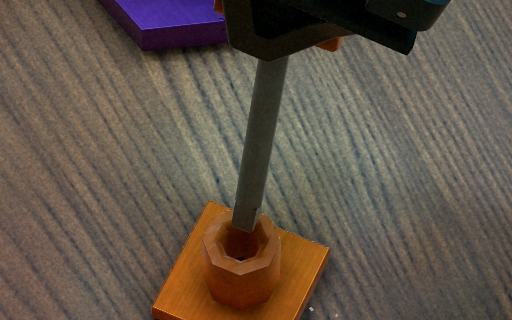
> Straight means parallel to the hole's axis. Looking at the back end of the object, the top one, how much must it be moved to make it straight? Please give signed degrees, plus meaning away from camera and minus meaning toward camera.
-5°

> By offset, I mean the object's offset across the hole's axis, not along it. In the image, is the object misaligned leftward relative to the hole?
No

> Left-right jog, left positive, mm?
1.2 mm

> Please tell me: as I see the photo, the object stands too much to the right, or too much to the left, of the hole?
Too much to the right

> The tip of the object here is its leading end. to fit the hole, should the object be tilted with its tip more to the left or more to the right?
right

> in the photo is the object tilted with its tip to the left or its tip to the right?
left

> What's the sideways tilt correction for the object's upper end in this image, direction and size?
Left, 5°

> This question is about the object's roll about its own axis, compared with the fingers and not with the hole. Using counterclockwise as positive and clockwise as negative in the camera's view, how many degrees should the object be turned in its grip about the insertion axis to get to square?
+5°

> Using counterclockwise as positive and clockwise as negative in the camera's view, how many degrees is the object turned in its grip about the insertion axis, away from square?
-5°

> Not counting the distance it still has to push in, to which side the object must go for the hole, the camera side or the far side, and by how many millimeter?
To the camera side, 1.3 mm.
